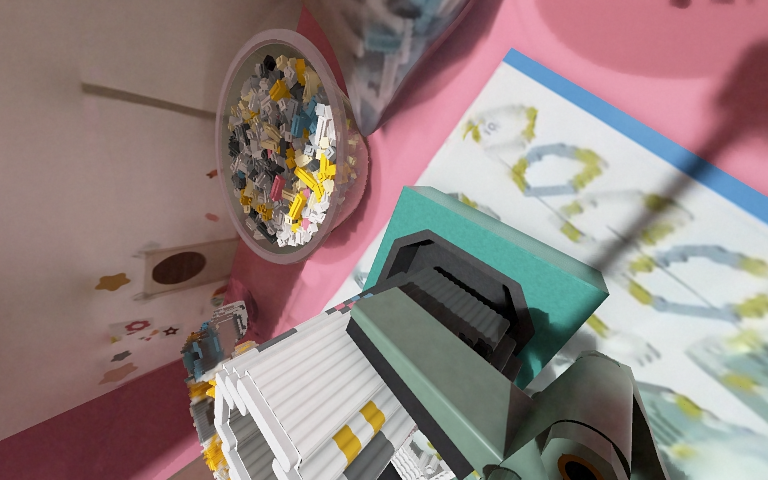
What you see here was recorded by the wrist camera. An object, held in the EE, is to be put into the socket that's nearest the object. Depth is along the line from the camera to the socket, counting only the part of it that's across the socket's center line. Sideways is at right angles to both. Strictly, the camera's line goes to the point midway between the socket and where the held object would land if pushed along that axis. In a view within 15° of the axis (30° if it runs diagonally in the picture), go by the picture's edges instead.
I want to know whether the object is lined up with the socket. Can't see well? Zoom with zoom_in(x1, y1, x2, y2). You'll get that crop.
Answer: zoom_in(260, 70, 670, 480)
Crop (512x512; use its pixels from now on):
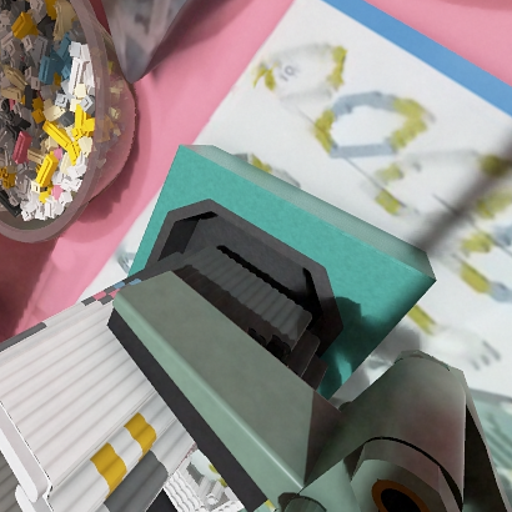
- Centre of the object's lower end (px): (226, 328)
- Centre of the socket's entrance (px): (225, 294)
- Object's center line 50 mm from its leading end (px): (161, 394)
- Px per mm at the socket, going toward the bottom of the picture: 2.2
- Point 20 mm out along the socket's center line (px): (206, 311)
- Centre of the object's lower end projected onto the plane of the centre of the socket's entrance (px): (233, 321)

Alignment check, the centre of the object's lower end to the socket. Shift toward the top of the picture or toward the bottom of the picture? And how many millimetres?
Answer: Up, 11.0 mm

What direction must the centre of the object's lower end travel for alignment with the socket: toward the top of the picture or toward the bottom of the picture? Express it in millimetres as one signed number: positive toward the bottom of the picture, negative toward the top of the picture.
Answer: -11.0

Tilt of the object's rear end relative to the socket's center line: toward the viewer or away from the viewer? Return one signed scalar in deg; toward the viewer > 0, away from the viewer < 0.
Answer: -3.3

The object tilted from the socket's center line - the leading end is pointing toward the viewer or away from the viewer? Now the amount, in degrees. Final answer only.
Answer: Toward, 3.3°
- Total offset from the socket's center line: 13.3 mm
